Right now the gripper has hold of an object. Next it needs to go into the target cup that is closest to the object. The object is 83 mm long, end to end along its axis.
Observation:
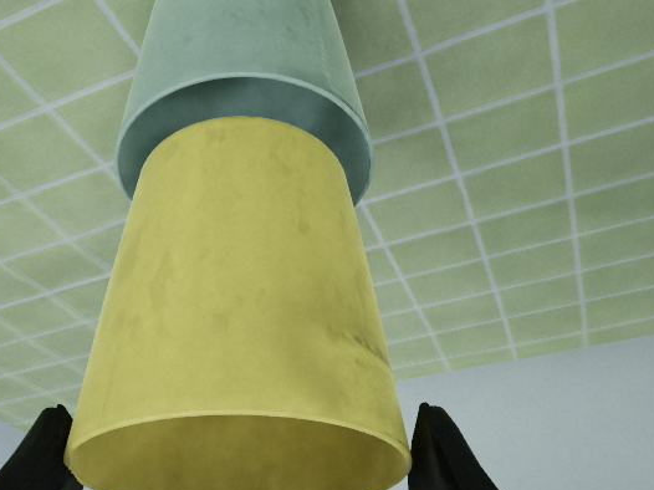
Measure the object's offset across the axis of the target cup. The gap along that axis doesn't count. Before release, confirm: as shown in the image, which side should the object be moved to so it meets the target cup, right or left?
Right
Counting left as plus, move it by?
-1 mm
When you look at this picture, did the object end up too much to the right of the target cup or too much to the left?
left
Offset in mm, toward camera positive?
5 mm
